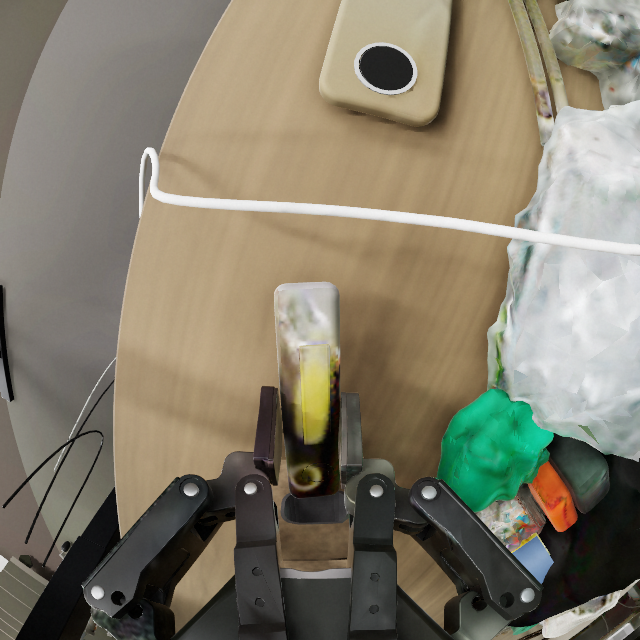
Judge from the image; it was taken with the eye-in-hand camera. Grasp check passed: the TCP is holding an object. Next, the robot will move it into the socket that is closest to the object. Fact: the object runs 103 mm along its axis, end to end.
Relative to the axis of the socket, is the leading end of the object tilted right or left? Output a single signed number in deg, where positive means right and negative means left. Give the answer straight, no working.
-1
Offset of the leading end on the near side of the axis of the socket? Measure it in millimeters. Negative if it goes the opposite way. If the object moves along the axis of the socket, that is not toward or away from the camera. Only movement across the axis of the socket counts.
-9
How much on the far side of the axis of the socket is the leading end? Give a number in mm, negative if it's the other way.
9
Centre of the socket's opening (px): [316, 506]
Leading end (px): [314, 491]
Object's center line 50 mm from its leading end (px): [310, 407]
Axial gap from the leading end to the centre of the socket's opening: 2 mm
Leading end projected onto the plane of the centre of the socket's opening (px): [314, 494]
